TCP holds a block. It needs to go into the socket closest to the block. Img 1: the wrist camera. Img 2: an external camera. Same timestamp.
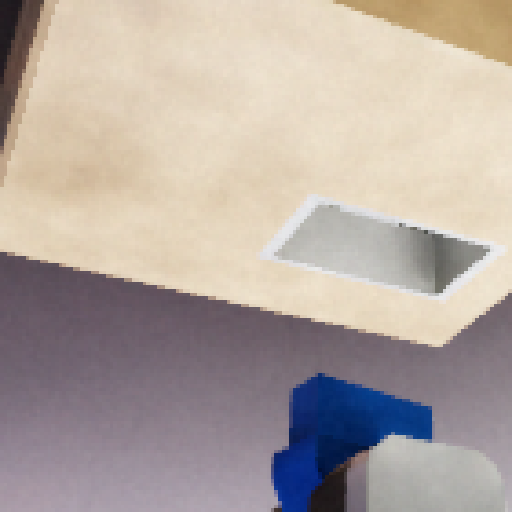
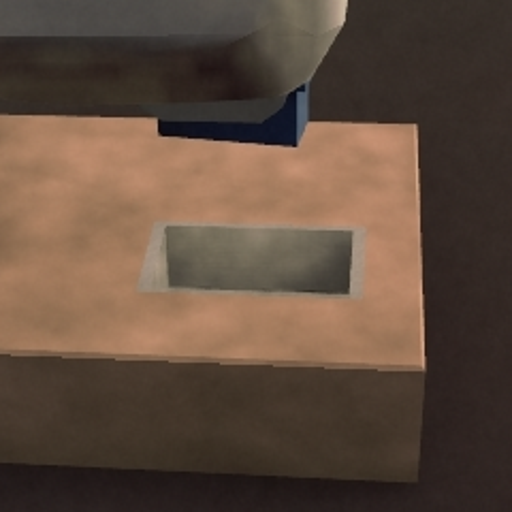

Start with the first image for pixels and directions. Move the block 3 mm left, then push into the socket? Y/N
No. That move goes the wrong way. Twist the block 9° counterclockwise, as seen from its rear end. Shift the block 3 mm right. Then guide it straight in.
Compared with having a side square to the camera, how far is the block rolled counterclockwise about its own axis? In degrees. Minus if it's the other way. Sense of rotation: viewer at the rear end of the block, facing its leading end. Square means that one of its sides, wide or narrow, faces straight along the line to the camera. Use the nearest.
-35
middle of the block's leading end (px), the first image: (362, 398)
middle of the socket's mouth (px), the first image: (382, 252)
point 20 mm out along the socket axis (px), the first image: (385, 388)
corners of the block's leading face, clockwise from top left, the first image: (290, 389), (318, 372), (432, 407), (402, 422)
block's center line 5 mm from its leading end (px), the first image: (362, 435)
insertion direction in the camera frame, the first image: [-0.01, -0.94, 0.33]
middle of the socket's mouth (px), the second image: (253, 258)
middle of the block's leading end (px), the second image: (233, 128)
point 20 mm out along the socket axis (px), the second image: (253, 129)
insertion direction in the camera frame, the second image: [0.04, 0.82, 0.57]
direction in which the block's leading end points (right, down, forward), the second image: [0.07, 0.82, 0.57]
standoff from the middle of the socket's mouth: 21 mm
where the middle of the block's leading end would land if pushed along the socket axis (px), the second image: (234, 265)
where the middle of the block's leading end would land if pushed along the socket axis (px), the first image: (360, 254)
